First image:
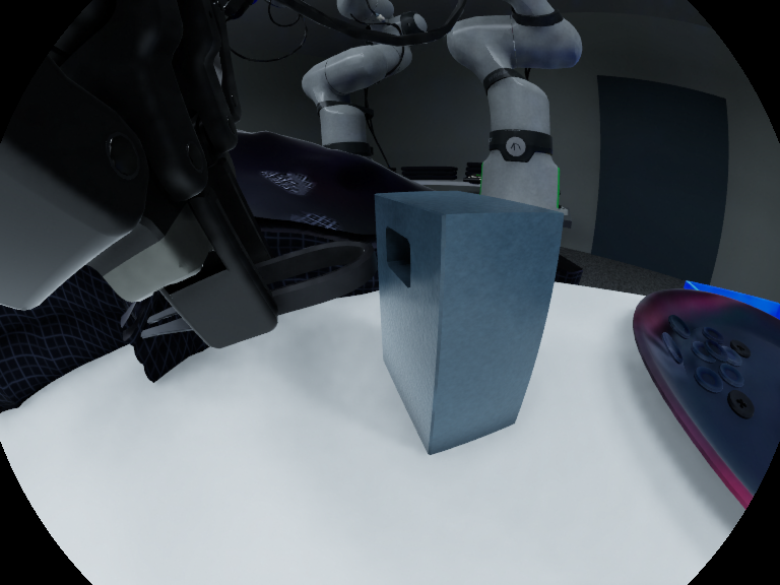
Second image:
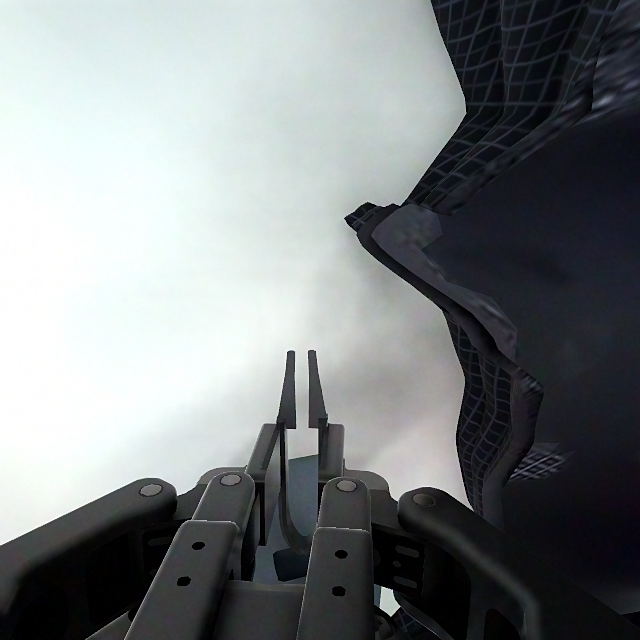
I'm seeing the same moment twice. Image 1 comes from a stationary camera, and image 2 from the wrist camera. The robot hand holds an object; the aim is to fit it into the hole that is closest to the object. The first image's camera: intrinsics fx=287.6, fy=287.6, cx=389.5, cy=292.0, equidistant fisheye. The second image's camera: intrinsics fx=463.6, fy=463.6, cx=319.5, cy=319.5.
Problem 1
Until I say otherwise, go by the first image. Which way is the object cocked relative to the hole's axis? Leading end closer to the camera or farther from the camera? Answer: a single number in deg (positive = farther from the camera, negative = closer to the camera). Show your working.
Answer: If it were straight, the object would be seen about 78° from end-on
It's seen about 82° from end-on
Its back end leans 82 - 78 = 4° farther from the camera, so its leading end points closer to the camera
Answer: -4

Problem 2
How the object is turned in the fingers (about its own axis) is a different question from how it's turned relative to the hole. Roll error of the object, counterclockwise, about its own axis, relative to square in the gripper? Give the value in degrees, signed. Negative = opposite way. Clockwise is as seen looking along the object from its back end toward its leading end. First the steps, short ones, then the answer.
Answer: Across its leading end, its midline runs from [373, 245] to [377, 267]
Square in the fingers, that would run from [373, 244] to [377, 267]
So it's rolled about 1° clockwise
Answer: -1

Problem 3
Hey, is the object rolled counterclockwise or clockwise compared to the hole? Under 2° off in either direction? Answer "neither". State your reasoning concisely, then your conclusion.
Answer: Across its leading end, its midline runs from [373, 245] to [377, 267]
Matched to the hole, that would run from [372, 243] to [378, 269]
So it's rolled about 20° clockwise
Answer: clockwise

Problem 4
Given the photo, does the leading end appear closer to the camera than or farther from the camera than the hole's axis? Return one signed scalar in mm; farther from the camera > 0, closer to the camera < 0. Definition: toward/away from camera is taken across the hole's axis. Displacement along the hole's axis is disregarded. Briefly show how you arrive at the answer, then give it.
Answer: The first image: leading end at [375, 256], hole at [396, 254]
The second image: leading end at [303, 548], hole at [304, 560]
Let g be the gap along the axis, d the offset away from the first image's camera, and s the offset downward in the first image
s ≈ -0.2 mm
In the first image it looks 6.0 mm out along the axis: 0.96 g + 0.28 d = 6.0
In the second image it looks -0.1 mm across the axis (right is positive): 0.85 d - 0.52 s = -0.1
Solving: g = 6.3 mm, d = -0.2 mm
Answer: -0.2

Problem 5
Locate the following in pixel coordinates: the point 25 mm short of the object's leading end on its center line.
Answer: [288, 281]

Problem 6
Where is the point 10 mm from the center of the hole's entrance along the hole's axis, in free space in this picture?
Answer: [362, 258]

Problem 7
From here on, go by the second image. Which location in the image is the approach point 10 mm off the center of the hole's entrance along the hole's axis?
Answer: [304, 541]

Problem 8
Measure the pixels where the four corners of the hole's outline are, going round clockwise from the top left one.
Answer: [271, 552], [328, 538], [338, 568], [278, 583]

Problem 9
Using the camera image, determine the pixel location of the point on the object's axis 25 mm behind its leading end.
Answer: [303, 490]

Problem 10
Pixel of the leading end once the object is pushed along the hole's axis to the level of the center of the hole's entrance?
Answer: [303, 560]

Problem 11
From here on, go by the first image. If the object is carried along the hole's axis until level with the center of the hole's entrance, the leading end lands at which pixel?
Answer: [397, 254]
